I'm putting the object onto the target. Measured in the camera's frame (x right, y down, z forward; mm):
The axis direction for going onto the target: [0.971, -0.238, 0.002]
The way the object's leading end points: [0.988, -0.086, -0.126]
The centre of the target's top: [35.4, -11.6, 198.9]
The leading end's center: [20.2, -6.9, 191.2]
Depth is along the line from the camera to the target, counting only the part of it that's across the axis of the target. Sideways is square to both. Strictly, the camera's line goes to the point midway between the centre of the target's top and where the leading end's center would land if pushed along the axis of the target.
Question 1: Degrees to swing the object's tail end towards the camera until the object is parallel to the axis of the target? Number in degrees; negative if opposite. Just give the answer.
8
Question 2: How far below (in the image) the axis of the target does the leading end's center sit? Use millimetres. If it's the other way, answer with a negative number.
1
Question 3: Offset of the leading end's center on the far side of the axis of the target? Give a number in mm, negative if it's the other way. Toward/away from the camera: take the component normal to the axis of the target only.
-8
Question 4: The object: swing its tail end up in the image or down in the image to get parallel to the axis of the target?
down
